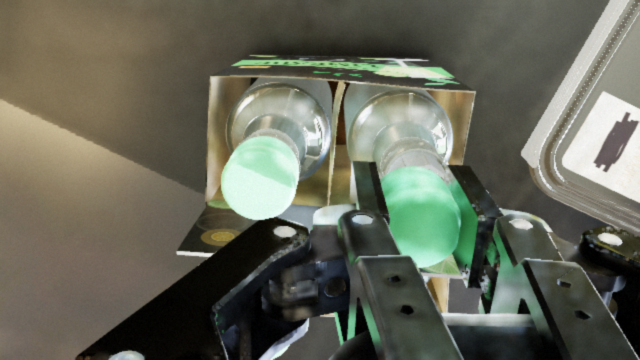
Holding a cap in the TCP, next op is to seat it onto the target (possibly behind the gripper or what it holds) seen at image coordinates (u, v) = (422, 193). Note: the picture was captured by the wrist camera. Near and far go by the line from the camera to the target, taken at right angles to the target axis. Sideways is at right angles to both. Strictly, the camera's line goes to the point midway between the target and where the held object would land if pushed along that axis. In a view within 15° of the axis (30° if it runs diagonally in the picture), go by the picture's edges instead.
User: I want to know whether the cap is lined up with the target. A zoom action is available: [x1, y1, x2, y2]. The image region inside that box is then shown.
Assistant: [340, 130, 490, 280]
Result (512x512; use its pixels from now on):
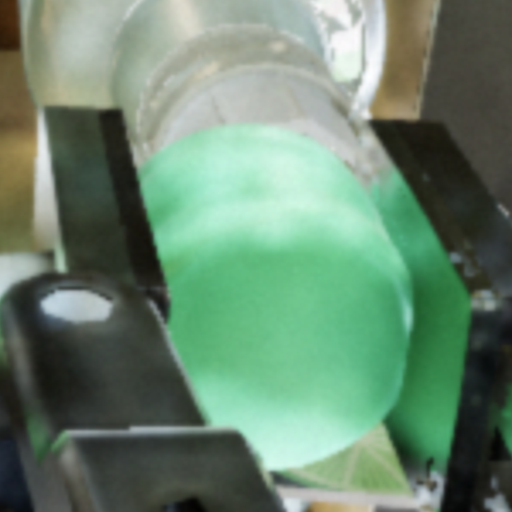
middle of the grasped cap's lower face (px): (235, 248)
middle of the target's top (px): (280, 215)
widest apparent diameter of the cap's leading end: 277 px
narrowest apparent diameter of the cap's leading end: 240 px
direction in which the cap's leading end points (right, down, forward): [-0.02, -0.42, 0.91]
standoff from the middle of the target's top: 12.7 mm
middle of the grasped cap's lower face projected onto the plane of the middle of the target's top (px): (218, 201)
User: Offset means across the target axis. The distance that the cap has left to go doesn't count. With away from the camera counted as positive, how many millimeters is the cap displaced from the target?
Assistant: -3.7 mm
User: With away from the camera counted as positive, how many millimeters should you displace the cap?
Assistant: 3.7 mm
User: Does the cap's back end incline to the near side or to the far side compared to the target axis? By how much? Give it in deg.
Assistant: 6° to the far side
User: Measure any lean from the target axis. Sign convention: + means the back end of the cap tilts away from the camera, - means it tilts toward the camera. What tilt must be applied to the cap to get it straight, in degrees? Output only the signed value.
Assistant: -6
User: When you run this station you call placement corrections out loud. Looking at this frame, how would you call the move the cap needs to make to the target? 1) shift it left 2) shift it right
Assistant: 2
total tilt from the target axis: 6°
